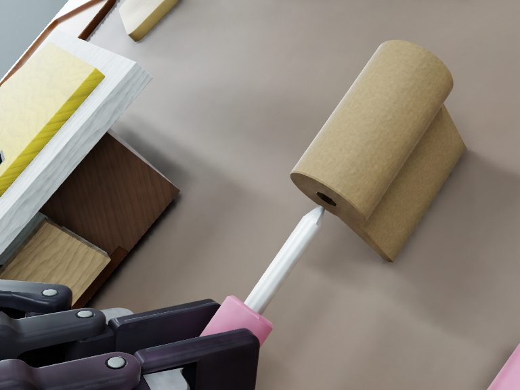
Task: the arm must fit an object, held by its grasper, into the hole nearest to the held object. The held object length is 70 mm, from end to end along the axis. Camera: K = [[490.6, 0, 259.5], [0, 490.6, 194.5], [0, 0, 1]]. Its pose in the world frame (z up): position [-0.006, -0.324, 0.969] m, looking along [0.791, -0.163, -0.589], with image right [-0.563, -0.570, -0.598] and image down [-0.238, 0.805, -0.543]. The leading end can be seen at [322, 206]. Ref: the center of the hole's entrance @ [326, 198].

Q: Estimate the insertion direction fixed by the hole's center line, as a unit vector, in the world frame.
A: [0.00, -1.00, 0.00]
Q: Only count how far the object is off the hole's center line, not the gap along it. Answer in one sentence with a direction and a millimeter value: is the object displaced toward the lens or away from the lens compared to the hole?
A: It is displaced 3 mm away from the lens.
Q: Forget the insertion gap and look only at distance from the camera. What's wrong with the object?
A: Too far from the camera.
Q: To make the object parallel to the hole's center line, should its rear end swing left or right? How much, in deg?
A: 0°
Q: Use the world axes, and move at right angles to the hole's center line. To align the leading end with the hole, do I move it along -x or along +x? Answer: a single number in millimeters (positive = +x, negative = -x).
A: -2
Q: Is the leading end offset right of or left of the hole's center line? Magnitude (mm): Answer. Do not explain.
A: 0 mm
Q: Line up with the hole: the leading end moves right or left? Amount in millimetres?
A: 0 mm
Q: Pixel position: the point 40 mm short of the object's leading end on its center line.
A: [256, 303]
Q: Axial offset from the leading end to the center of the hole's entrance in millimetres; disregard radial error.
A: 2 mm
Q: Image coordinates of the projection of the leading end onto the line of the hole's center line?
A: [322, 204]
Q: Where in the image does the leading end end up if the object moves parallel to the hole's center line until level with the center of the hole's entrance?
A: [326, 201]
